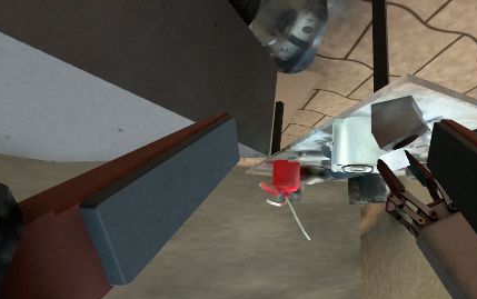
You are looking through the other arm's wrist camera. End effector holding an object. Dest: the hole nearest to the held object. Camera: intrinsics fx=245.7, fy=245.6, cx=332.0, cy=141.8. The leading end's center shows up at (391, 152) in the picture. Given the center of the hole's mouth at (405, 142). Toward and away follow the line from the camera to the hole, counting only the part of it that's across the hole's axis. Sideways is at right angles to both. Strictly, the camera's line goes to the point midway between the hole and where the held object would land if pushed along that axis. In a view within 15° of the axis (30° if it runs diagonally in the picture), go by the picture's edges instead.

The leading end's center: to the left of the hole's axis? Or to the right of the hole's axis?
left
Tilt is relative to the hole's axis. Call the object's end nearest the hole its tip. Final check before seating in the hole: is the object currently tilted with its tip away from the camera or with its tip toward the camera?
It is tilted with its tip 9° toward the camera.
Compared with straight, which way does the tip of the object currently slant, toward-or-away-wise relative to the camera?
Toward the camera
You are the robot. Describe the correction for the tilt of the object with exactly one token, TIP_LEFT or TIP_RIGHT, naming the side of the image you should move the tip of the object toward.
TIP_LEFT
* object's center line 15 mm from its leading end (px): (394, 161)
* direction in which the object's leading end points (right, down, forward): [-0.34, -0.92, 0.19]
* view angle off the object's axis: 86 deg
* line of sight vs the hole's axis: 76 deg
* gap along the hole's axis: 4.2 mm
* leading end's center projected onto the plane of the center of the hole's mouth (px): (389, 150)
